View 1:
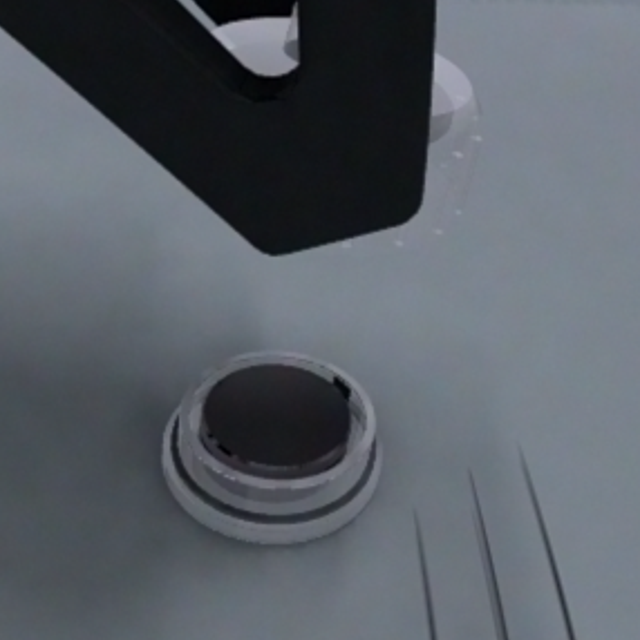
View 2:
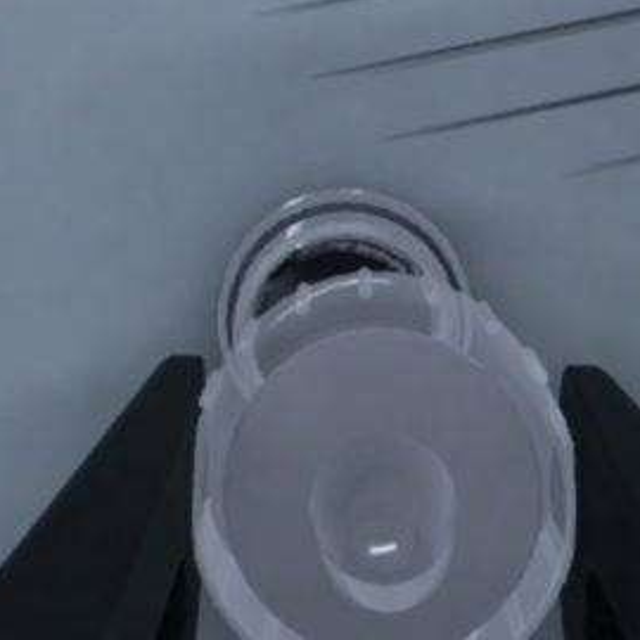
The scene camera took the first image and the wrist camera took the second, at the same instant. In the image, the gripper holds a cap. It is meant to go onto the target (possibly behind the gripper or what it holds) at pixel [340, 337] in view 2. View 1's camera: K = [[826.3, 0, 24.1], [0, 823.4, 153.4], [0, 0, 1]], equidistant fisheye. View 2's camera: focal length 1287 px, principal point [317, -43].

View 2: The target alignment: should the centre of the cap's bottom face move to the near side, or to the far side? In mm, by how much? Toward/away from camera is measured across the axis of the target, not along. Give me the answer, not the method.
1.5 mm to the far side
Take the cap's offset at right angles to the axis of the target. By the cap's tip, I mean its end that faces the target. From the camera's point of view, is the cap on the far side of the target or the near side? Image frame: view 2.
The near side
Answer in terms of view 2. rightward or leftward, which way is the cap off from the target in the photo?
rightward
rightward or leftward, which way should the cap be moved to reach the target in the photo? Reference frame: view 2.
leftward
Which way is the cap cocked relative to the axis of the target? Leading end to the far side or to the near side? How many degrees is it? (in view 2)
6° to the far side
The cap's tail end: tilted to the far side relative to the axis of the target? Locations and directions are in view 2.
no
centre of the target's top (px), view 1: [277, 409]
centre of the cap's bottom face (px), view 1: [317, 175]
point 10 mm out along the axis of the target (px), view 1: [285, 350]
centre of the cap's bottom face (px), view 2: [378, 452]
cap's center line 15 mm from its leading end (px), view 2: [384, 517]
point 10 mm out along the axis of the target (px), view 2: [342, 368]
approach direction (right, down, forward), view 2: [-0.01, -0.03, 1.00]
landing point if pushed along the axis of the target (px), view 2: [361, 322]
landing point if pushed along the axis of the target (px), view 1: [287, 424]
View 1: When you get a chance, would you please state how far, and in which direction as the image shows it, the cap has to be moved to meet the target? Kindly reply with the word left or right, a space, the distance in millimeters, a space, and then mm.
left 1.6 mm
